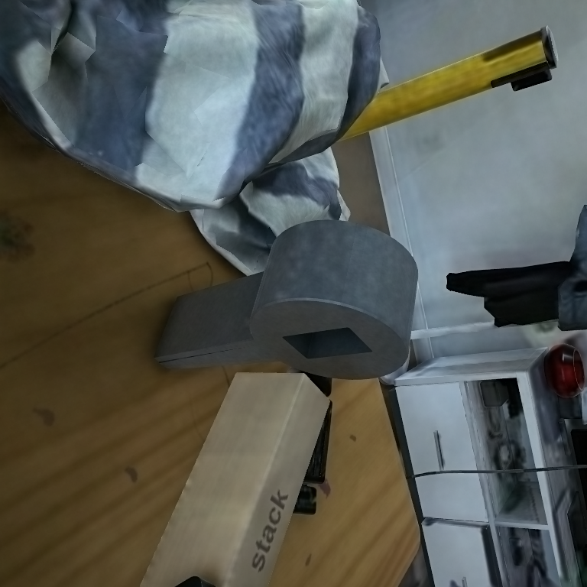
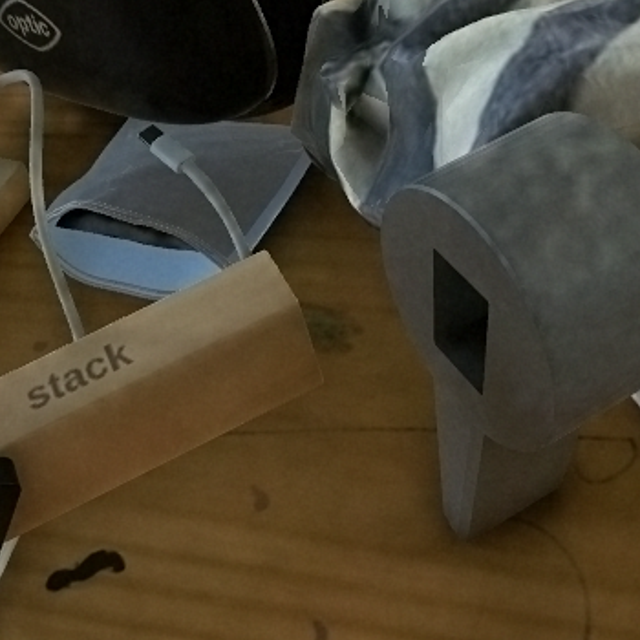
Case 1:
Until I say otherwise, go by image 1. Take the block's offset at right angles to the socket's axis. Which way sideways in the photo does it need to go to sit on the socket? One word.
right

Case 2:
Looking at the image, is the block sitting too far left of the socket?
Yes

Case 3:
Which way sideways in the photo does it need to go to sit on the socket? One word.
right

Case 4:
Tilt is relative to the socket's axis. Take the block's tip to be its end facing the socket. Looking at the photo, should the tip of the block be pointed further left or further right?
It should be pointed further left.

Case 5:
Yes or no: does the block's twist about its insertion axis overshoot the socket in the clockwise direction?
Yes

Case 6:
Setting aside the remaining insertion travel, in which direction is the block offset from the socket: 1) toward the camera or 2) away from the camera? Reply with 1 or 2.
1
